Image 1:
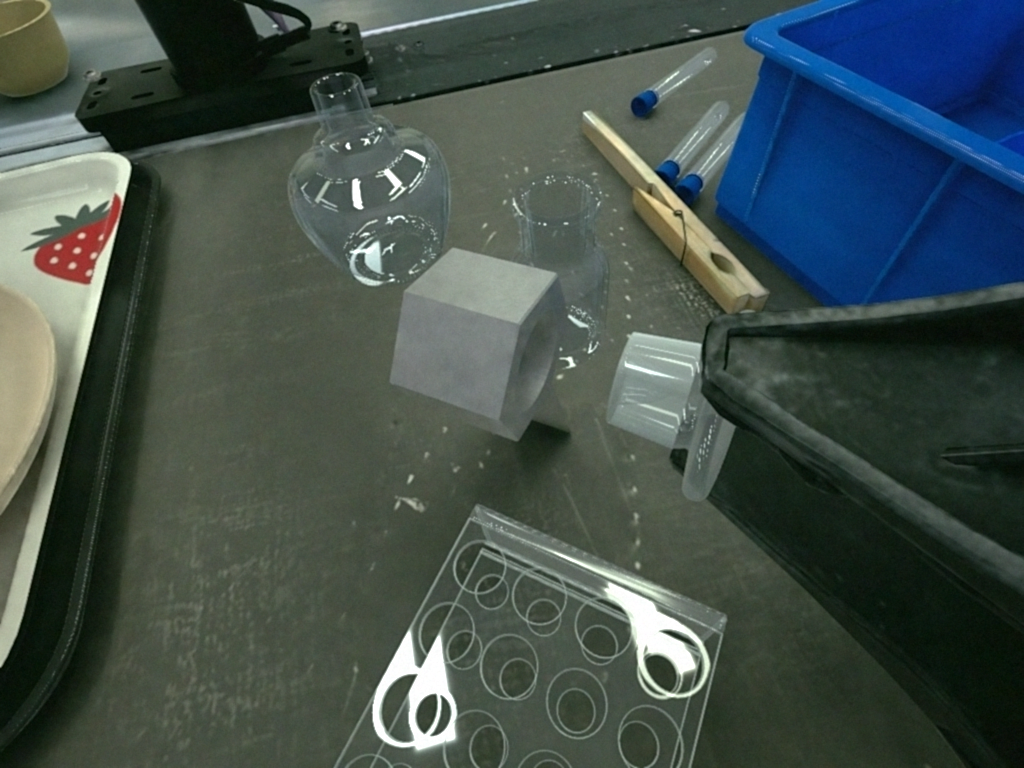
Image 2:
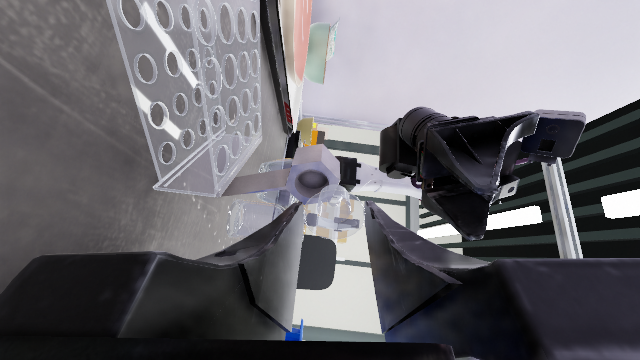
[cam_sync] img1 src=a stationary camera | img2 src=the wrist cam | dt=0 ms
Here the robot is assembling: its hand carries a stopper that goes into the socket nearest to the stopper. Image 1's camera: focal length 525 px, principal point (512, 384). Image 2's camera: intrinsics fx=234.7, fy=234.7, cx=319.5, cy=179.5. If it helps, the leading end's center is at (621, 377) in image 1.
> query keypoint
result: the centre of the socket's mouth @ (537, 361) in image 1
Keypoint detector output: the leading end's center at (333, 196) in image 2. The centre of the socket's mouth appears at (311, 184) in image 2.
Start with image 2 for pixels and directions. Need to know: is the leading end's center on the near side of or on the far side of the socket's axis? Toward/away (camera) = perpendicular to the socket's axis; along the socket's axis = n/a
near side

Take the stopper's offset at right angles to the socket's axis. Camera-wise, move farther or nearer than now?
Farther

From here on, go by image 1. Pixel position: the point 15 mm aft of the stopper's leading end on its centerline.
(693, 398)

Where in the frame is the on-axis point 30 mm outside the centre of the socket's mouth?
(651, 396)

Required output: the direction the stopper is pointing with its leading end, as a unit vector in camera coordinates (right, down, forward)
[-0.91, -0.28, 0.32]

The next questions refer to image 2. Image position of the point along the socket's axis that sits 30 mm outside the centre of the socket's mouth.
(308, 208)

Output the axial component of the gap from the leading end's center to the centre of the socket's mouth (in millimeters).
24.1 mm

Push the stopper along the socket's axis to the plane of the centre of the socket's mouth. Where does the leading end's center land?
(333, 177)

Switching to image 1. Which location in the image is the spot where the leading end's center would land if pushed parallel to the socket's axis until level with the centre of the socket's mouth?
(517, 346)

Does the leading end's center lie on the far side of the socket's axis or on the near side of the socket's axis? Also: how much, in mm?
near side, 18.7 mm

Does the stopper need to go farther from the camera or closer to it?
Farther from the camera, by 18.7 mm.
